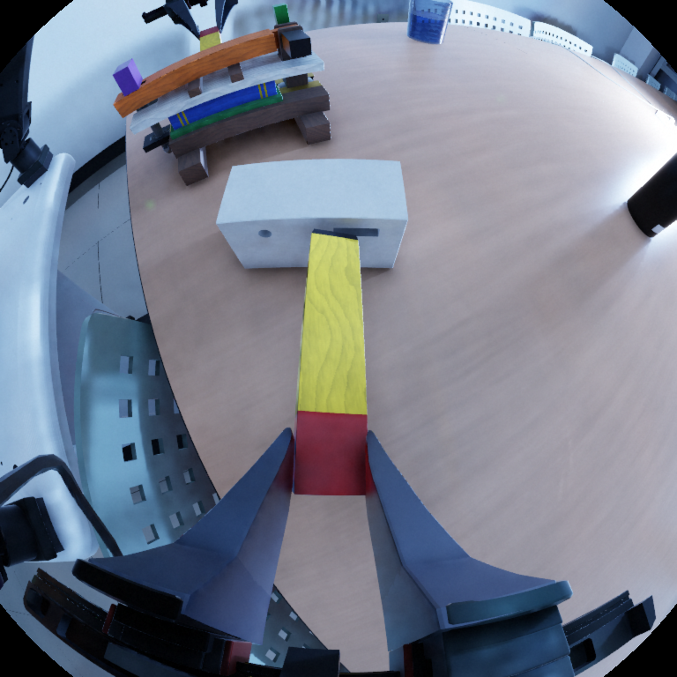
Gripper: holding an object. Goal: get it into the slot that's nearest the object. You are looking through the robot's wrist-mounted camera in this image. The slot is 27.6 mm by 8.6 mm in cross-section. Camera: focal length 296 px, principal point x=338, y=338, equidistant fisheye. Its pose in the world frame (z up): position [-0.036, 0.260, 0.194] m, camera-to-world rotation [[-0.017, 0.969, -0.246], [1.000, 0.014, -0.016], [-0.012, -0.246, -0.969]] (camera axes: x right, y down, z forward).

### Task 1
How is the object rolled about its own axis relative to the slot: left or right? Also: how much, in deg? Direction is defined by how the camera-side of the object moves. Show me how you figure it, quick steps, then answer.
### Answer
Across its leading end, its midline runs from x=313, y=229 to x=356, y=235
Matched to the slot, that would run from x=313, y=232 to x=356, y=232
So it's rolled about 12° right
Answer: 12 deg right
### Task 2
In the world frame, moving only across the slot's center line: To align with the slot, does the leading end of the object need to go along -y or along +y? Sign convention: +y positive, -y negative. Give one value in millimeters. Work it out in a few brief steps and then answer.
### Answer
Move right ≈ 12.2 mm, along [0.00, 1.00, 0.01]
Move to the far side ≈ 10.6 mm, along [0.00, 0.01, -1.00]
y: 12.2 × 1.0 + 10.6 × 0.01 = 12.3 mm
Answer: +12.3
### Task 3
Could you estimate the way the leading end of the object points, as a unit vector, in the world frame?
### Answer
[-0.98, 0.00, -0.22]
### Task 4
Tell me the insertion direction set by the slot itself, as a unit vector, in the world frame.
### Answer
[-1.00, 0.00, 0.00]
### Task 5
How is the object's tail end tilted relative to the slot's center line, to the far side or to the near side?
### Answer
Near side
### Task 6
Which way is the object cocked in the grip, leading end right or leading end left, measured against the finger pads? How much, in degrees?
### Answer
0 deg
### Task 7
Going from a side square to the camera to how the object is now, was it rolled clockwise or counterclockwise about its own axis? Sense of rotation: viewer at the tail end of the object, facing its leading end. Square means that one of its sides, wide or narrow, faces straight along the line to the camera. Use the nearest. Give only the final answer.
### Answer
Clockwise
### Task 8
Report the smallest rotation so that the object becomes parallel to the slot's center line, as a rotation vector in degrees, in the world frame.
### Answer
[0, 13, 0]
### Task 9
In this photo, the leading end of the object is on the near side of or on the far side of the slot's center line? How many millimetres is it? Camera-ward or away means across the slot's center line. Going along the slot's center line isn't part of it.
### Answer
10.6 mm to the near side
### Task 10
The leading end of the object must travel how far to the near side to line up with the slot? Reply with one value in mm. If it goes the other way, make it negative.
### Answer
-10.6
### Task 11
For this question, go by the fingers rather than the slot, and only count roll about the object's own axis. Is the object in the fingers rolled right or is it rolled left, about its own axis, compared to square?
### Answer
Right
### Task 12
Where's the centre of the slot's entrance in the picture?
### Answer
x=356, y=232
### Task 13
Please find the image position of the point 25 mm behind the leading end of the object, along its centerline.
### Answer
x=333, y=265
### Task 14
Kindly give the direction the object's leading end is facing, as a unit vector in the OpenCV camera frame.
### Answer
[0.02, -0.89, 0.45]
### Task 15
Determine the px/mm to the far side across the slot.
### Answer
0.9
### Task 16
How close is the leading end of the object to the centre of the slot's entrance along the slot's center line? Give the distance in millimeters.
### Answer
7.6 mm
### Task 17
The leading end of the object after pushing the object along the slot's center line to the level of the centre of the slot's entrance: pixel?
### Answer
x=335, y=221
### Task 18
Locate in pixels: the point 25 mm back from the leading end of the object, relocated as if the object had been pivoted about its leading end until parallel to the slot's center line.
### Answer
x=333, y=271
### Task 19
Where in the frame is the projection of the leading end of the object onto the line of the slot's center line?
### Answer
x=356, y=242
